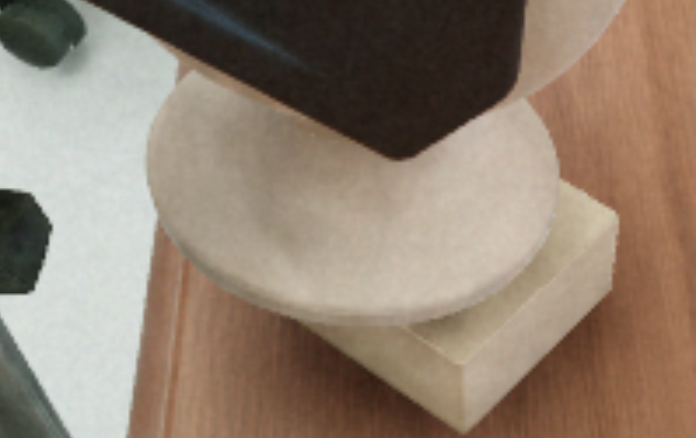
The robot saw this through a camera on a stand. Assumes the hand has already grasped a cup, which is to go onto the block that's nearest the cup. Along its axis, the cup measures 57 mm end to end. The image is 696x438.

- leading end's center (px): x=363, y=179
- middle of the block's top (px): x=446, y=219
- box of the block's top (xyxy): [253, 95, 624, 366]
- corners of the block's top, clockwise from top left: x=253, y=225, x=434, y=95, x=624, y=213, x=460, y=366
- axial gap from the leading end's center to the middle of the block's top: 6.7 mm
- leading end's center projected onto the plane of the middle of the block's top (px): x=368, y=219
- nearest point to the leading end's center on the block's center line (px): x=444, y=179
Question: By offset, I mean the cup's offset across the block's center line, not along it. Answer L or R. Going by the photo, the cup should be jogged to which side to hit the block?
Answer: R
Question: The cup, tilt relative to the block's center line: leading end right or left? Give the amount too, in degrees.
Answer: left, 5°
